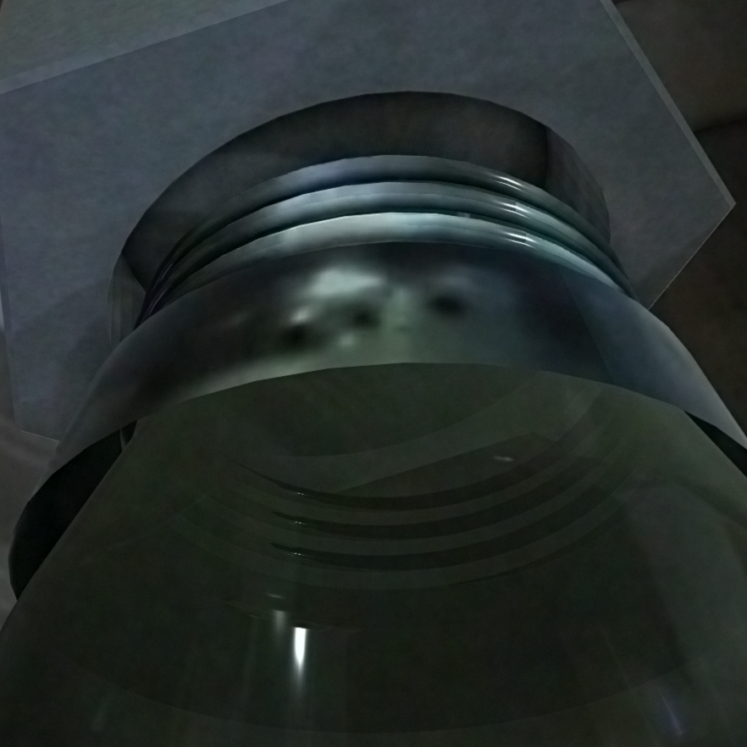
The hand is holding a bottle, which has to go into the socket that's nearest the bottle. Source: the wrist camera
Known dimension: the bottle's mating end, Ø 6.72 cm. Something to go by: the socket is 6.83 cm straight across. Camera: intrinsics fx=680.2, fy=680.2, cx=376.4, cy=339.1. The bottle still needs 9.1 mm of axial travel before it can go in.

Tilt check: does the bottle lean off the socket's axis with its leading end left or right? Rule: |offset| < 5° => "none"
Right
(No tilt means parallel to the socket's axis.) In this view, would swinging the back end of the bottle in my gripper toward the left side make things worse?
Yes
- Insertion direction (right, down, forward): [-0.22, -0.75, 0.63]
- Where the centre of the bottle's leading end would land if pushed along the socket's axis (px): (373, 317)
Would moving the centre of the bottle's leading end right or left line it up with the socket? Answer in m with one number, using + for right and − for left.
-0.0002
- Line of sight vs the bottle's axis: 47°
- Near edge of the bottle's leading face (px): (333, 154)
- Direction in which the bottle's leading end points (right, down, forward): [-0.02, -0.69, 0.72]
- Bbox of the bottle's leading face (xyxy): [141, 150, 633, 501]
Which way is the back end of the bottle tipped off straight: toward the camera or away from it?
The back end is tipped toward the camera.
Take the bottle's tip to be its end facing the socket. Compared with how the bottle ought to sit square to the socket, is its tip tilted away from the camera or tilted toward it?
Away from the camera
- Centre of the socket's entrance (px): (372, 321)
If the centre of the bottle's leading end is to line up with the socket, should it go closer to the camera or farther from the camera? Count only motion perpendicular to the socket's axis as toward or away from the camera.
Farther
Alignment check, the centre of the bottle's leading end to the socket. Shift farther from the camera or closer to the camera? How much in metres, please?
0.0006 m farther
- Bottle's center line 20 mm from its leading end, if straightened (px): (429, 509)
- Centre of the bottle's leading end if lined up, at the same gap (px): (387, 372)
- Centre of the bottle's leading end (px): (388, 369)
